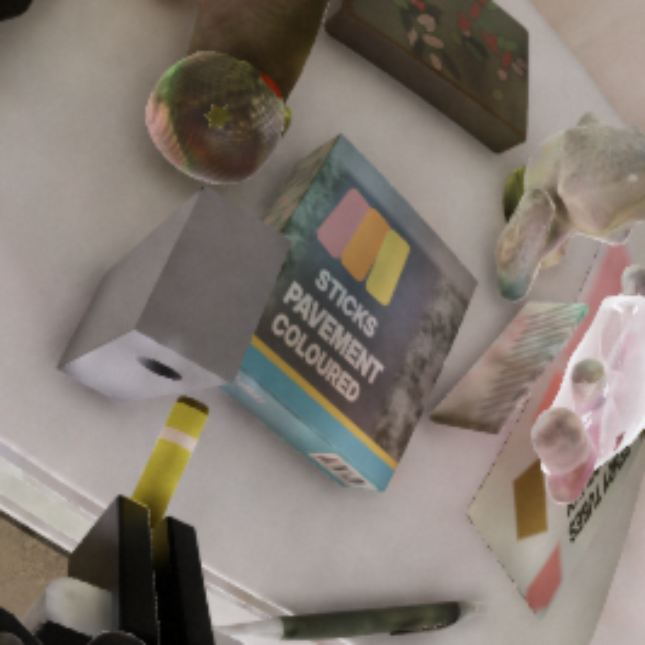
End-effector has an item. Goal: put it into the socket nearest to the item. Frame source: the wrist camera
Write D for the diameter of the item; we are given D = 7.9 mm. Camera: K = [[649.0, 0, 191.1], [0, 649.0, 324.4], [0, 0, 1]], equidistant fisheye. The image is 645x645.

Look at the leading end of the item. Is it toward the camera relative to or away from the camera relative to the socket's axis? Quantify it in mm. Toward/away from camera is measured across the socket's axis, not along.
Can't tell exactly from this view: somewhere between 5.0 mm toward and 5.0 mm away. A closer look or another angle would help.

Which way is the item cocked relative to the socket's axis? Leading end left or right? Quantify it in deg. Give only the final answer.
0°

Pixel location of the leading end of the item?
(194, 402)

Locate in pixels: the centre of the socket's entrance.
(159, 368)

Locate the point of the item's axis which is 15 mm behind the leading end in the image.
(166, 465)

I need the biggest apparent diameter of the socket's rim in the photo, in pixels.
50

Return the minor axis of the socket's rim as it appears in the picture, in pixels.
12

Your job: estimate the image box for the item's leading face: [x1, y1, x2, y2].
[179, 394, 210, 410]

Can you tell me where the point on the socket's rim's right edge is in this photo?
(182, 379)

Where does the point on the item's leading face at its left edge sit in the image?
(179, 395)

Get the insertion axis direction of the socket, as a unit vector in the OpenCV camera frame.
[0.40, -0.86, 0.32]

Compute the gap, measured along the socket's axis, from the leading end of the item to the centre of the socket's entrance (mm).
4.5

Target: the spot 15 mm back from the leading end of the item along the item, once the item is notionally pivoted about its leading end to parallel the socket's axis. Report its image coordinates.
(166, 465)

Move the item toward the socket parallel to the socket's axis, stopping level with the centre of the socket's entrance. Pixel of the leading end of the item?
(202, 384)
